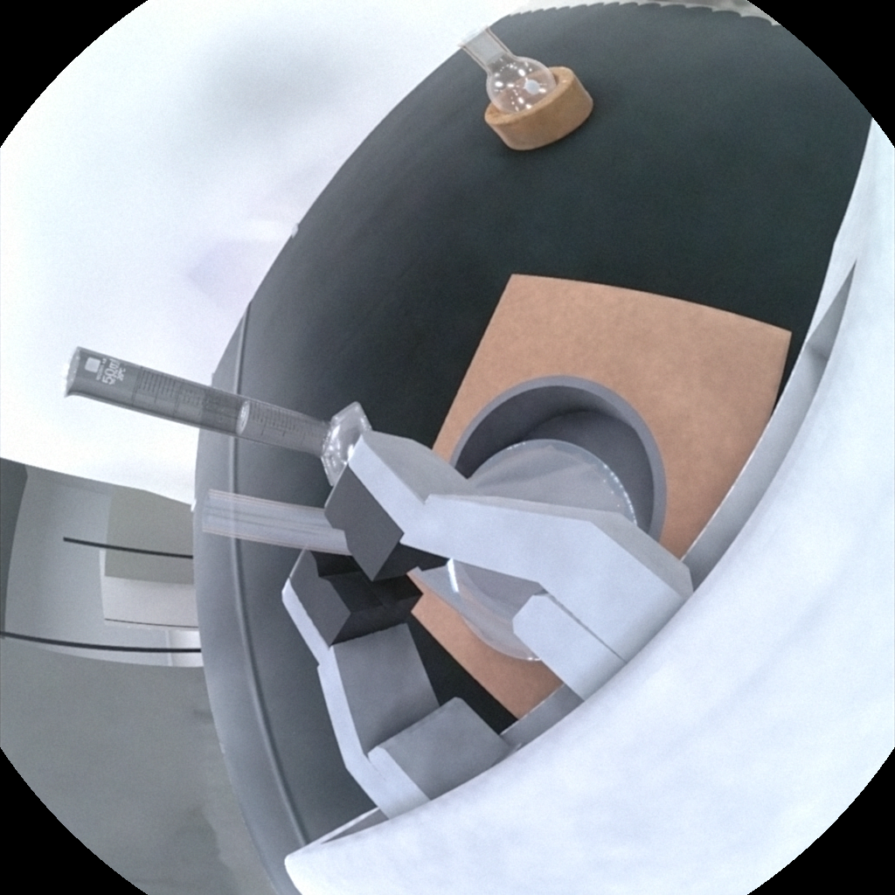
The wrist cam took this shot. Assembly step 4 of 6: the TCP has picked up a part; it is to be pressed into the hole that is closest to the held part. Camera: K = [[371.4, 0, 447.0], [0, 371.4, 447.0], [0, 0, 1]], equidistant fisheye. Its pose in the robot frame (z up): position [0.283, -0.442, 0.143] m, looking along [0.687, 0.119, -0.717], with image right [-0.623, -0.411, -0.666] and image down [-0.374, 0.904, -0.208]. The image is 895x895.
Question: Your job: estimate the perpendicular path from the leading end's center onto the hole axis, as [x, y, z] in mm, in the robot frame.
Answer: [7.3, -13.3, 0.0]
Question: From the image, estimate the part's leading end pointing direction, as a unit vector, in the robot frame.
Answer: [-0.04, 0.02, -1.00]
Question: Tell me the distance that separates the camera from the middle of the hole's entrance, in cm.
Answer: 11.2 cm
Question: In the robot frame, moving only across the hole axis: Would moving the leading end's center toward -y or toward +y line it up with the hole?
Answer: -y
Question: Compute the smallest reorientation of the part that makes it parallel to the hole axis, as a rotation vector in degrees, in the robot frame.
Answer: [-1, -2, 0]
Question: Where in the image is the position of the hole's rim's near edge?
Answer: (654, 501)
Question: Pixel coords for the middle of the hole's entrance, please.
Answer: (536, 498)
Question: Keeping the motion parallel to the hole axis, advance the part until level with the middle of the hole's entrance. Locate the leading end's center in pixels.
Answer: (534, 549)
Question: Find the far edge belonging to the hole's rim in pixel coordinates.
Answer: (448, 494)
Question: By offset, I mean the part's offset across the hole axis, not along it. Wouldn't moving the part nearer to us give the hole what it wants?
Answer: No
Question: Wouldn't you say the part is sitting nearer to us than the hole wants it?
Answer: Yes
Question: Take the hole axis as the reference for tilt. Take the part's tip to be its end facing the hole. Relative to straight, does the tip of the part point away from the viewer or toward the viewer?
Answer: toward
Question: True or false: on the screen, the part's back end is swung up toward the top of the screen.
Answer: True
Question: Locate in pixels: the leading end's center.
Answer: (528, 549)
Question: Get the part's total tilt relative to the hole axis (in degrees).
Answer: 3°
